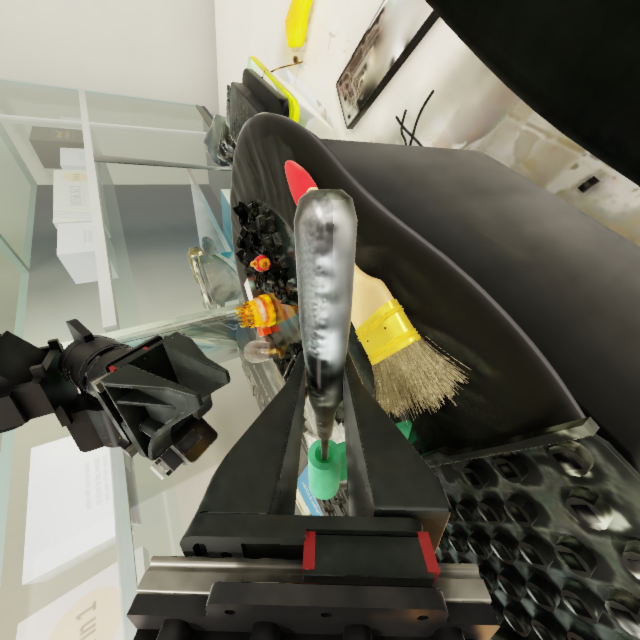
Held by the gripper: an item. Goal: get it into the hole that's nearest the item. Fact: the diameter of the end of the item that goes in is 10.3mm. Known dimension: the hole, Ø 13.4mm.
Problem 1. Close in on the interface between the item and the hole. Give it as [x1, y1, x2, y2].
[280, 400, 380, 500]
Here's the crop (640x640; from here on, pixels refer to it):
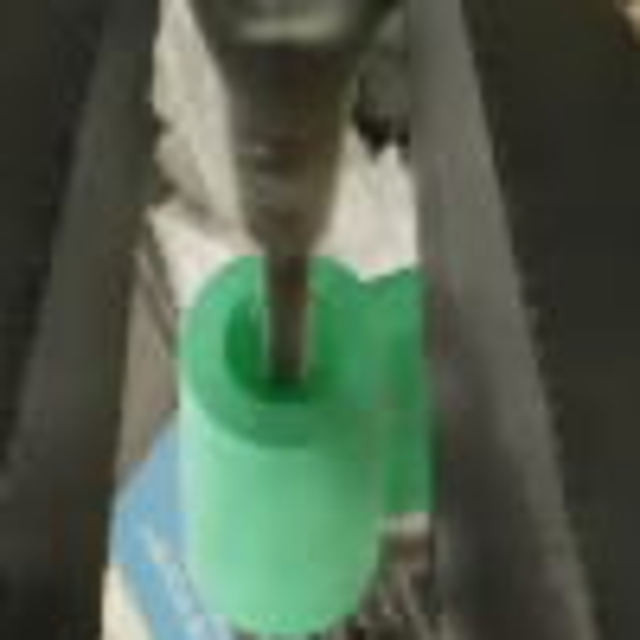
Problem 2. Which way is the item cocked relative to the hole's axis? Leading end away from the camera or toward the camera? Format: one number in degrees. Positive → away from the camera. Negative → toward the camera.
-3
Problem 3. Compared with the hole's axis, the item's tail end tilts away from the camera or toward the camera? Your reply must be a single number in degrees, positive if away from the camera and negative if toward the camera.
3
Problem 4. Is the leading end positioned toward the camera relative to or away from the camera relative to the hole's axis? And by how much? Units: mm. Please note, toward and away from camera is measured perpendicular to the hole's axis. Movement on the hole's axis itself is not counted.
Toward, 4.5 mm
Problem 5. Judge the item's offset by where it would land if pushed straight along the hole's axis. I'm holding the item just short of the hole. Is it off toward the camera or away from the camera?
It's off toward the camera.
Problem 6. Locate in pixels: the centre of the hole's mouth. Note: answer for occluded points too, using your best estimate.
(285, 342)
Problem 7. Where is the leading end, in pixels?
(285, 368)
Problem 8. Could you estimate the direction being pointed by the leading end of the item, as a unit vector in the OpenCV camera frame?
[0.01, 0.89, 0.46]
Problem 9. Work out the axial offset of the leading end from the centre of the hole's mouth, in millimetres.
2.9 mm
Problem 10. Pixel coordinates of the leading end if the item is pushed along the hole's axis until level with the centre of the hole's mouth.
(285, 385)
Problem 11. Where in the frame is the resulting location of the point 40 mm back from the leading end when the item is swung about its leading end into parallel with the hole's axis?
(291, 98)
